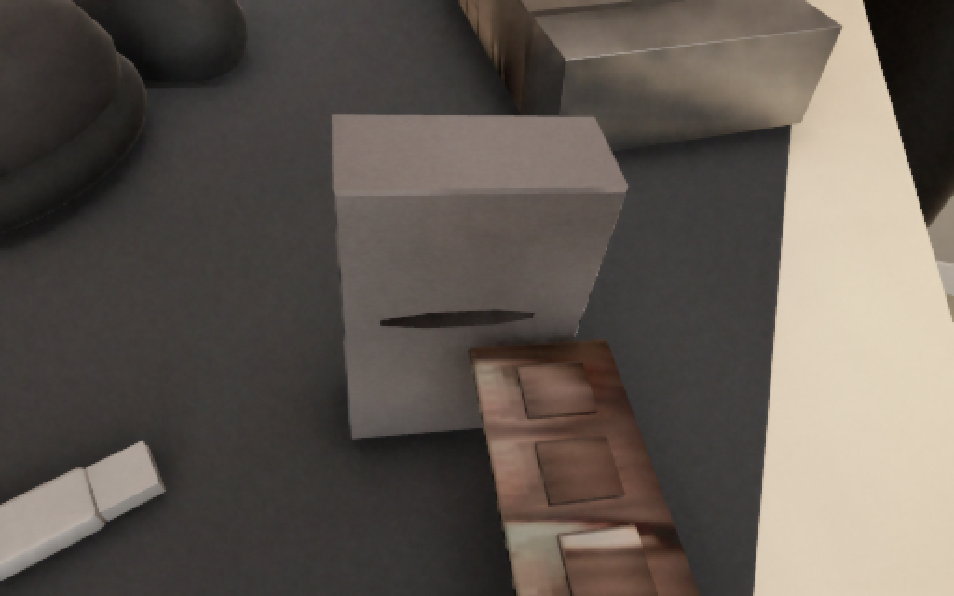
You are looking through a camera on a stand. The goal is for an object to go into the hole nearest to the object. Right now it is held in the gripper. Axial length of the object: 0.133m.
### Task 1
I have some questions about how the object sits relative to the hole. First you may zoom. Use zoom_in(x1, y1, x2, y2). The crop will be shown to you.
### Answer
zoom_in(240, 156, 680, 596)
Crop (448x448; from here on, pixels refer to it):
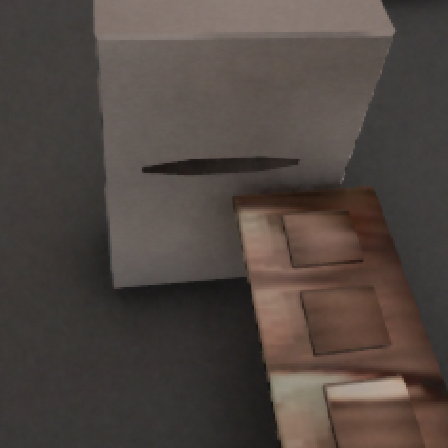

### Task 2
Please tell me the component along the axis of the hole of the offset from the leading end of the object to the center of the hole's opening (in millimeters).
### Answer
1.7

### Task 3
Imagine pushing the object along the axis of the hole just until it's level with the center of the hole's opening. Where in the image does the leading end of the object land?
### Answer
(301, 185)

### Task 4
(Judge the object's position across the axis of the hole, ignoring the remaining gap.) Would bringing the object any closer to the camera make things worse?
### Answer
No

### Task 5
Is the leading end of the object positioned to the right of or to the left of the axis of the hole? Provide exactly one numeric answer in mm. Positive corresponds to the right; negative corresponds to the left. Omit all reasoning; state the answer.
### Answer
13.7

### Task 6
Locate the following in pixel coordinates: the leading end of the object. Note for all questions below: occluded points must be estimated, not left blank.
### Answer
(303, 192)

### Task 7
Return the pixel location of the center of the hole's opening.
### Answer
(222, 165)

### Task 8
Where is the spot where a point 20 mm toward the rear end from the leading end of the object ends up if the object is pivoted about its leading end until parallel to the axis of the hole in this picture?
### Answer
(328, 283)

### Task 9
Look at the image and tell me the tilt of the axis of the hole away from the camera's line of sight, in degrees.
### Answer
51

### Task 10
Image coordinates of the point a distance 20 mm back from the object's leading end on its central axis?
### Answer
(329, 284)

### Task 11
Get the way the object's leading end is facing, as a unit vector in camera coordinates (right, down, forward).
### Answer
[-0.16, -0.76, 0.63]
